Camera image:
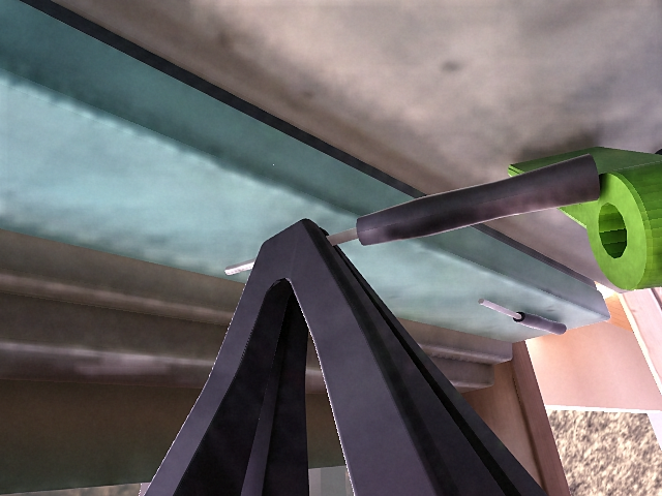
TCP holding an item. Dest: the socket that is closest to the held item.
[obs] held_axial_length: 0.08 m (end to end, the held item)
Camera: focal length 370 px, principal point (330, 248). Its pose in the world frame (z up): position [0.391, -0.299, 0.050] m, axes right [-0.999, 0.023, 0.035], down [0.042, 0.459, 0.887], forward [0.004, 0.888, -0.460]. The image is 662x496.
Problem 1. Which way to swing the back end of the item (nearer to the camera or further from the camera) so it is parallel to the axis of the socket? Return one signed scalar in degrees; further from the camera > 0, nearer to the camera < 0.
-10

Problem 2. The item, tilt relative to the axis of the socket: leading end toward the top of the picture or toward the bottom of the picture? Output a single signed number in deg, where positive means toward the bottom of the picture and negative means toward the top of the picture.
0

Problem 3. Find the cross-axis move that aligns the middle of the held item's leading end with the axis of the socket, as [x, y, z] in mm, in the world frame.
[-0.9, 3.0, 8.3]

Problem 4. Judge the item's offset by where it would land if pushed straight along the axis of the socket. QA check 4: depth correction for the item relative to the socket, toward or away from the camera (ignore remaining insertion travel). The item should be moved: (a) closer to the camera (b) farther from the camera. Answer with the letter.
a

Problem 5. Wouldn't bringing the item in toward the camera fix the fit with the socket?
Yes

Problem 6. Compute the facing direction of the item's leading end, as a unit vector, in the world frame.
[-0.90, -0.43, 0.08]

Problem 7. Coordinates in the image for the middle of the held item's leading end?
(592, 177)

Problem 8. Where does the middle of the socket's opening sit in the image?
(611, 231)

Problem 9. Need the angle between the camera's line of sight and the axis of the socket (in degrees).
68 degrees

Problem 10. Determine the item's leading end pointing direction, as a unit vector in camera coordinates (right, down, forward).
[0.89, -0.16, -0.43]

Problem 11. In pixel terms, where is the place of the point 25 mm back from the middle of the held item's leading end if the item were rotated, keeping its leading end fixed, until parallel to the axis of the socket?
(429, 208)

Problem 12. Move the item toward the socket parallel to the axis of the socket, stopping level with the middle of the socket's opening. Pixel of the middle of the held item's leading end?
(598, 176)

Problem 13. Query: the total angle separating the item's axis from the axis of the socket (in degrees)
10 degrees
